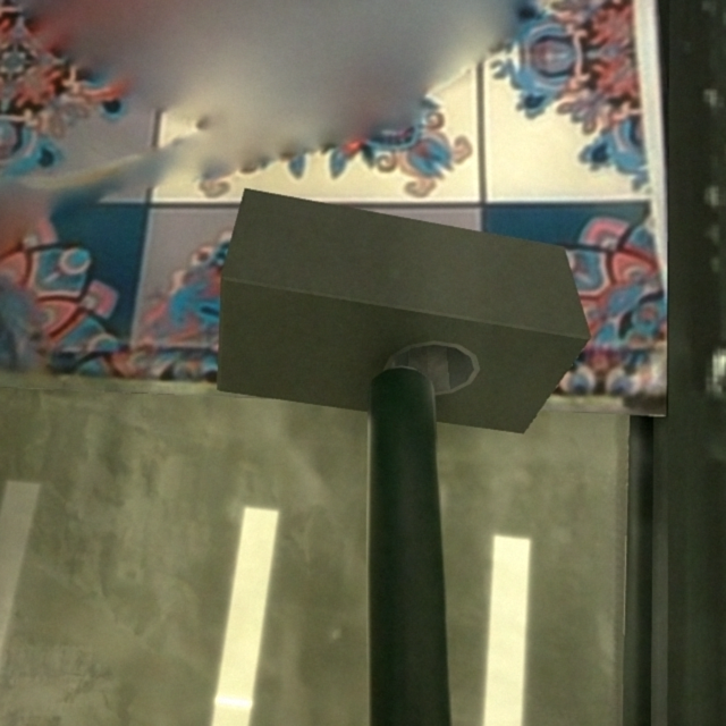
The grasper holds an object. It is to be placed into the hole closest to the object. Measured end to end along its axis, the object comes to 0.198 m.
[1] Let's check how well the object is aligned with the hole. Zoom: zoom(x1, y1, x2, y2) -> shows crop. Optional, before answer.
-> zoom(270, 260, 570, 560)
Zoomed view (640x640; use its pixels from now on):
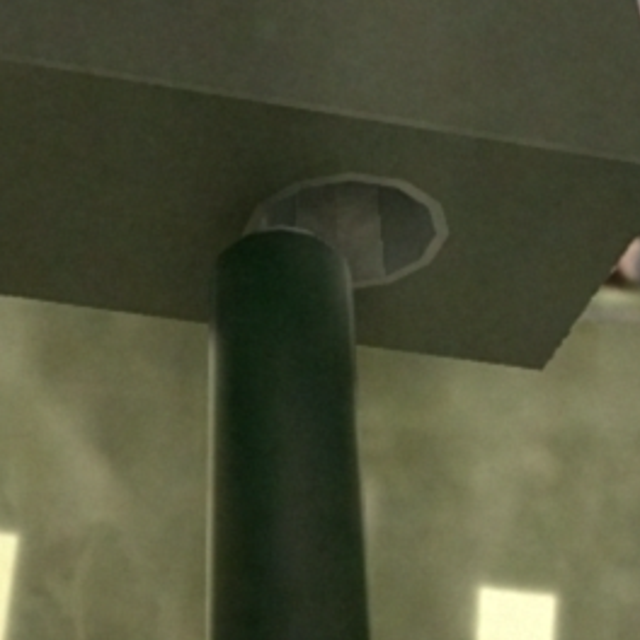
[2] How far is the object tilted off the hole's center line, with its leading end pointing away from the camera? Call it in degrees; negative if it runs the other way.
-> 8
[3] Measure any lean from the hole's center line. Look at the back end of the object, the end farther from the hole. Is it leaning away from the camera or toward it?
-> Toward it
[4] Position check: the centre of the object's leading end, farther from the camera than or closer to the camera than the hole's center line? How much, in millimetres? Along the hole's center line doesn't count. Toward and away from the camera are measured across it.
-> 0 mm
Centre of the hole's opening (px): (345, 234)
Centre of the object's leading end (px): (279, 251)
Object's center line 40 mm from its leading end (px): (287, 606)
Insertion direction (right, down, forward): [0.03, -0.75, 0.66]
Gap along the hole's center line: 2 mm
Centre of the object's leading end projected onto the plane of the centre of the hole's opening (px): (279, 237)
